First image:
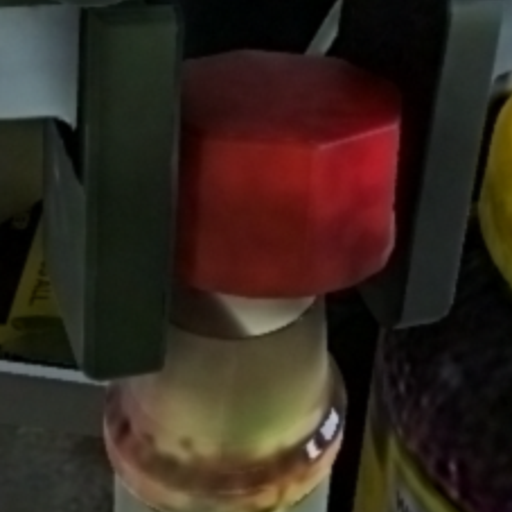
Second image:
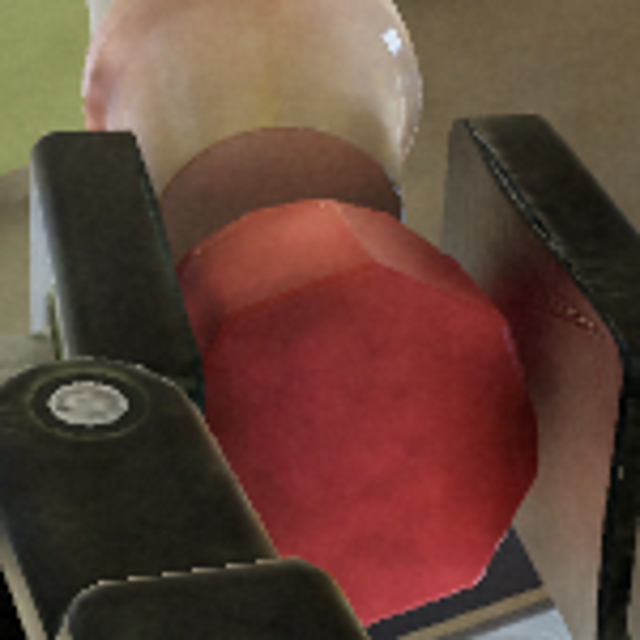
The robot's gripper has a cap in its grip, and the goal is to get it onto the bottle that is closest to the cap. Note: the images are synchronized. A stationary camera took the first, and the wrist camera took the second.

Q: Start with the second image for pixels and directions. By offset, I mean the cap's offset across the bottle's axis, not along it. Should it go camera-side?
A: Yes.

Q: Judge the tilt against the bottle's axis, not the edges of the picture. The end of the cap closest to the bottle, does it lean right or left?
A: It leans left.

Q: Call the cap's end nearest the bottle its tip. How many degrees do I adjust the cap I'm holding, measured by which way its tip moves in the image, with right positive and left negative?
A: 8°

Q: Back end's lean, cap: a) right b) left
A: a

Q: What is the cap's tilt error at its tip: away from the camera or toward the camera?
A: The tip is off by 13° away from the camera.

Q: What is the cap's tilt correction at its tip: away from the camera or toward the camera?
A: The tip needs 13° toward the camera.

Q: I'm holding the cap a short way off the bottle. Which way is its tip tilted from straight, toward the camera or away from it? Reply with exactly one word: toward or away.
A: away
